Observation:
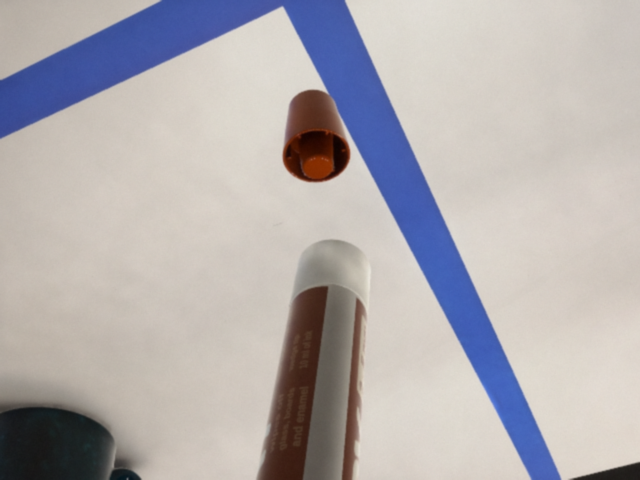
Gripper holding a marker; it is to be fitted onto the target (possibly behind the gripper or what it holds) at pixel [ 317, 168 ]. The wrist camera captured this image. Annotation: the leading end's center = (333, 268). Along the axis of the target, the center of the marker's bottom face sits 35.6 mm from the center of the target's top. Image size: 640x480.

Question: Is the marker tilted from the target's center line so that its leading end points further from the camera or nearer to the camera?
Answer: Further
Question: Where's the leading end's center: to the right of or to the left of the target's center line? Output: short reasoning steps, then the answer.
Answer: Leading end at (333, 268), target at (317, 168)
Gap along the axis ≈ 35.6 mm
Pushed straight on, it lands at (324, 174)
Its miss has a component of 6.5 px to the right
Scale that way ≈ 3.61 px/mm
Offset = 6.5 / 3.61 = 1.8 mm
So: Right
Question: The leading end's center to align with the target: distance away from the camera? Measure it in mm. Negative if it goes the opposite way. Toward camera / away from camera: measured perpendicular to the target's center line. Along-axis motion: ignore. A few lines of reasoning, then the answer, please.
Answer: Leading end at (333, 268), target at (317, 168)
Gap along the axis ≈ 35.6 mm
Pushed straight on, it lands at (324, 174)
Its miss has a component of 6.8 px further from the camera
Scale that way ≈ 2.81 px/mm
Offset = 6.8 / 2.81 = 2.4 mm
So: -2.4
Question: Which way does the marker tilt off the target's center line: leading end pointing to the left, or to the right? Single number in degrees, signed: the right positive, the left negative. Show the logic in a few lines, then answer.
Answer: Leading end at (333, 268)
50 mm back along its center line: (312, 436)
If it were straight, that would be at (352, 460)
The difference has a component of 37.1 px to the left
At about 5.33 px/mm, that's 37.1 / 5.33 = 7.0 mm
Its tail end leans asin(7.0 / 50) = 8° that way, so its leading end points to the right
So: 8
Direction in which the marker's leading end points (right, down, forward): [0.09, -0.58, 0.81]
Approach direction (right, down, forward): [-0.06, -0.70, 0.71]
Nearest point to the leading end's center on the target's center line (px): (325, 262)
